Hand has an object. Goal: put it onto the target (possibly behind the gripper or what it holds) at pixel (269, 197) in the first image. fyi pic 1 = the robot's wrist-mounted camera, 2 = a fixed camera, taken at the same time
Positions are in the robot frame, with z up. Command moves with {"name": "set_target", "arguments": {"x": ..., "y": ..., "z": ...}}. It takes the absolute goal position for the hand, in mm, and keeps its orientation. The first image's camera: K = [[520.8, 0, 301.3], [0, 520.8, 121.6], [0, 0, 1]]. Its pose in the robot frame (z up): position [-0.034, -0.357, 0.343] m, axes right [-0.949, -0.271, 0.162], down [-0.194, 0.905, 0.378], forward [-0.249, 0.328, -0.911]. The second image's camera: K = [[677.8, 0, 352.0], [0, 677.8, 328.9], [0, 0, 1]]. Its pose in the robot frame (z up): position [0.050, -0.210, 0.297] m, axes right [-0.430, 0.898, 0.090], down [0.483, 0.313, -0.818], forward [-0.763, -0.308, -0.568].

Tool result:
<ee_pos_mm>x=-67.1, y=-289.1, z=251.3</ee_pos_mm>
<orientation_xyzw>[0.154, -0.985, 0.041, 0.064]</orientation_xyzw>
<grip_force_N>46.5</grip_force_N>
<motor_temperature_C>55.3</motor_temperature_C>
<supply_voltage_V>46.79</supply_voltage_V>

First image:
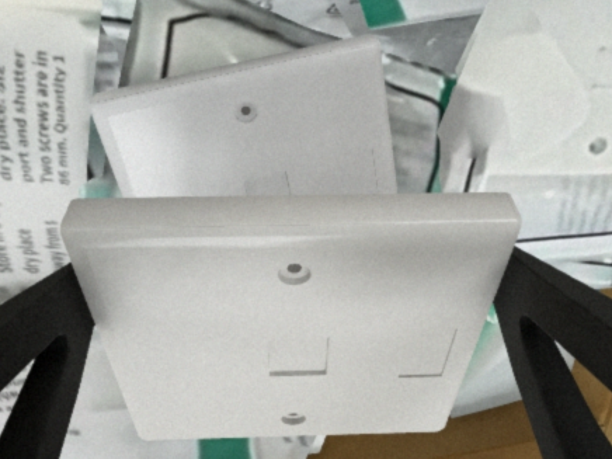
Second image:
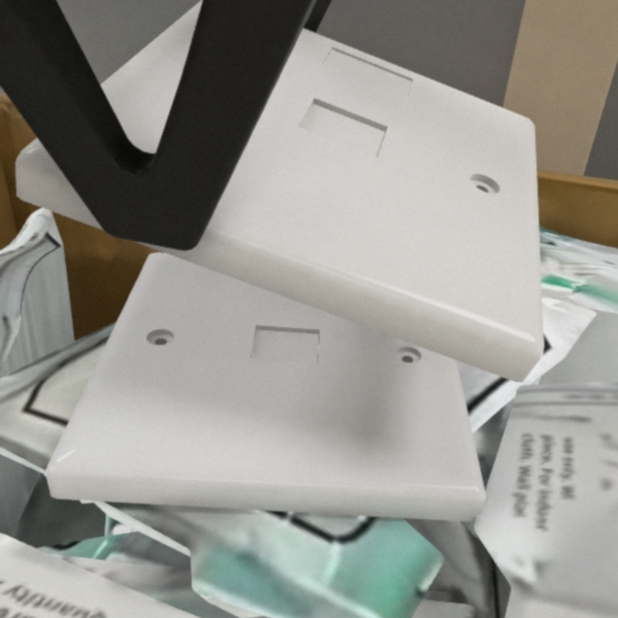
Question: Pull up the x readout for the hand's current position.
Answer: -67.1
